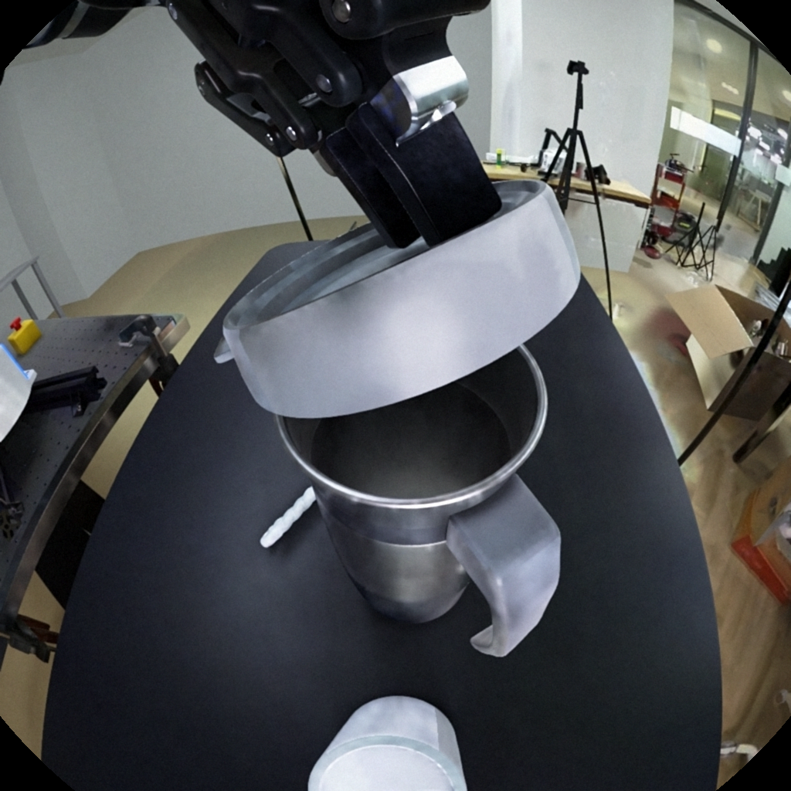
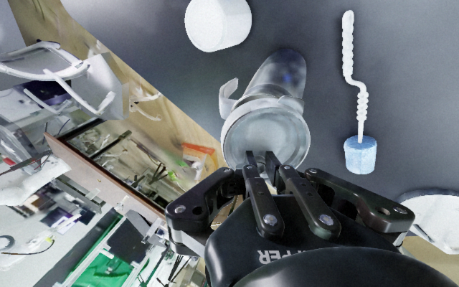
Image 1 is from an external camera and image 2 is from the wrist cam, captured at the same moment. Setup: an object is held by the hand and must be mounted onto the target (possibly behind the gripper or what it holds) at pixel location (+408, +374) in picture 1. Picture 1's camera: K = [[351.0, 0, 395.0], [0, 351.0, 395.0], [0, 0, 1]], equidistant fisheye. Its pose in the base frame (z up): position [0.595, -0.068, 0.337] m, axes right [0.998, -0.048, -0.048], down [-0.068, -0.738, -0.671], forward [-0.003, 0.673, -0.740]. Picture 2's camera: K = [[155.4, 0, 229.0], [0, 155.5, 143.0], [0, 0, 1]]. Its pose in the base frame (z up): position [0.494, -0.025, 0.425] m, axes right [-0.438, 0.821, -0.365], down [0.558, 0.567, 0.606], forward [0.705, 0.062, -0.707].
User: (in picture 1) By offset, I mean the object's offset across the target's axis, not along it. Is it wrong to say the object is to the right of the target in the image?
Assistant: Yes

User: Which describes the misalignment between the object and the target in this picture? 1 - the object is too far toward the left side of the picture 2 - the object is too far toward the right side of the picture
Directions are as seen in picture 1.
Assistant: 1
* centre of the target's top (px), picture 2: (260, 126)
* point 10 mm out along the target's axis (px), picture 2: (258, 130)
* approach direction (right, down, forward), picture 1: [0.05, 0.67, 0.74]
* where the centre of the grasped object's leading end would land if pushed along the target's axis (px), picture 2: (265, 129)
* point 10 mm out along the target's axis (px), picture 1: (407, 349)
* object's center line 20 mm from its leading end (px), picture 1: (372, 235)

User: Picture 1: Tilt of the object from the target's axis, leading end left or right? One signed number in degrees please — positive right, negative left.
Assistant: 20.3
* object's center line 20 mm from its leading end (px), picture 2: (265, 148)
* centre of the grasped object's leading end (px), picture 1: (402, 301)

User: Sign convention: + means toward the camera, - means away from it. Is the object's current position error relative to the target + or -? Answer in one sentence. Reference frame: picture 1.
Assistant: The error is -.

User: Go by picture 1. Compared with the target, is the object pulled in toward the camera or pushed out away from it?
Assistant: Pushed out
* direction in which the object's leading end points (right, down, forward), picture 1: [0.39, 0.75, 0.53]
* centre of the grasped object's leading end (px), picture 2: (262, 139)

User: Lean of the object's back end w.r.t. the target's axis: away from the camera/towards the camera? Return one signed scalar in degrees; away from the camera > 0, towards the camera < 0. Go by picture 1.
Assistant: 12.5
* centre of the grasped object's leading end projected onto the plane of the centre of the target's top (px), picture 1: (405, 357)

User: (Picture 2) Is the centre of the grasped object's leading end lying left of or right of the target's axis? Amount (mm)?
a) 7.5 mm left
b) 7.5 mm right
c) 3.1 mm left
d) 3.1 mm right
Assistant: b
